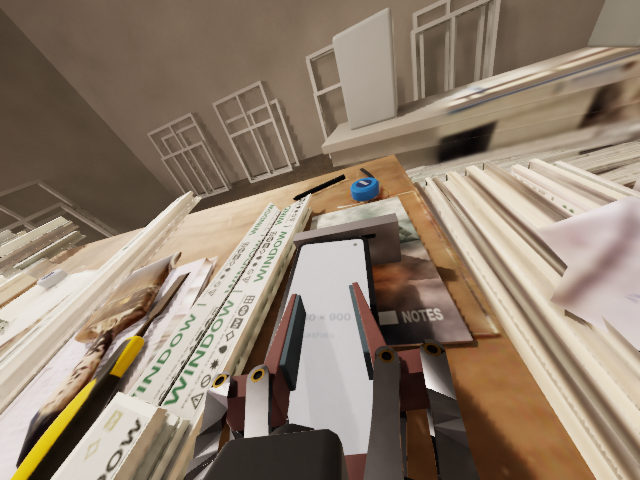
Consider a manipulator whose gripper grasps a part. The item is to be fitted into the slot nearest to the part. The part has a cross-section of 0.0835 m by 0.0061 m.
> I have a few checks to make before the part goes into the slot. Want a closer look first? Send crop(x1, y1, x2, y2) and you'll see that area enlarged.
crop(190, 110, 530, 450)
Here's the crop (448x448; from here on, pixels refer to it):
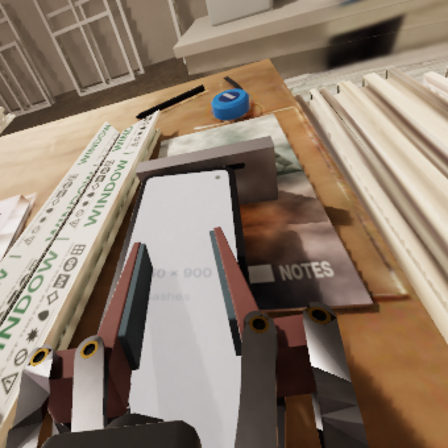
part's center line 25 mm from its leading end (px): [185, 190]
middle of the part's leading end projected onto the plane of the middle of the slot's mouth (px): [187, 167]
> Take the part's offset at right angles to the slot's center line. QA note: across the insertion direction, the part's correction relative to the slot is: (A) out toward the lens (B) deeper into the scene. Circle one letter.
B
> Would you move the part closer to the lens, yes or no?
No
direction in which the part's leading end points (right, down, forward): [0.11, -0.63, 0.77]
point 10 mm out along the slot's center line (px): [199, 180]
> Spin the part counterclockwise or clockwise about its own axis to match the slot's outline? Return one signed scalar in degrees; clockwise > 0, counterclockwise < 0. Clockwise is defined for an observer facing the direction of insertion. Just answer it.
-5
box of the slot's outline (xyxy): [157, 162, 245, 183]
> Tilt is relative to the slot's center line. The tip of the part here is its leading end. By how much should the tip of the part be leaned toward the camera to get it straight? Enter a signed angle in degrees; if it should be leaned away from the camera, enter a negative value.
2°
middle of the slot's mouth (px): [199, 173]
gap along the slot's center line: 5.7 mm
